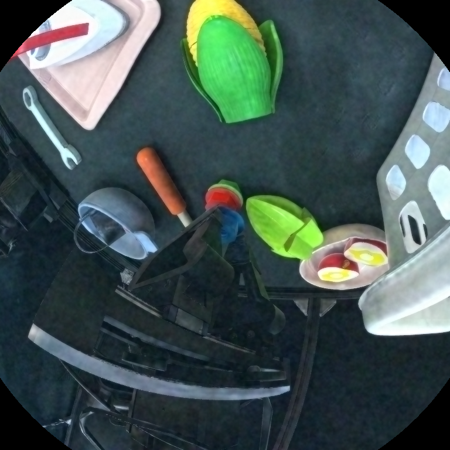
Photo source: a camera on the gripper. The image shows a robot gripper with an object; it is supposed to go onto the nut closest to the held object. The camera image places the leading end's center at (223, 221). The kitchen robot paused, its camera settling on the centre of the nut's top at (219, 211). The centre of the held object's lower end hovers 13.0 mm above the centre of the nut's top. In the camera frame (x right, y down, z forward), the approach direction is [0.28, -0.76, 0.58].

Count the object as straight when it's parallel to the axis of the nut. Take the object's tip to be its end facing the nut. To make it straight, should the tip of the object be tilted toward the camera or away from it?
The tip should be tilted 4° toward the camera.
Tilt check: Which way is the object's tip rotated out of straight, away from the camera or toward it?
The tip is rotated 4° away from the camera.
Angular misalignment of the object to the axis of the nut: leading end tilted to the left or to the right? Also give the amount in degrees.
left, 1°
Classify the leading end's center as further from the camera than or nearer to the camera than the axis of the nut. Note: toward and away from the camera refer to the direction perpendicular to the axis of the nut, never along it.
nearer
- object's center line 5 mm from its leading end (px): (222, 225)
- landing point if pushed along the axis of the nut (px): (228, 209)
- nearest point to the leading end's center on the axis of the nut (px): (214, 222)
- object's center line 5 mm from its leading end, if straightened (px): (222, 225)
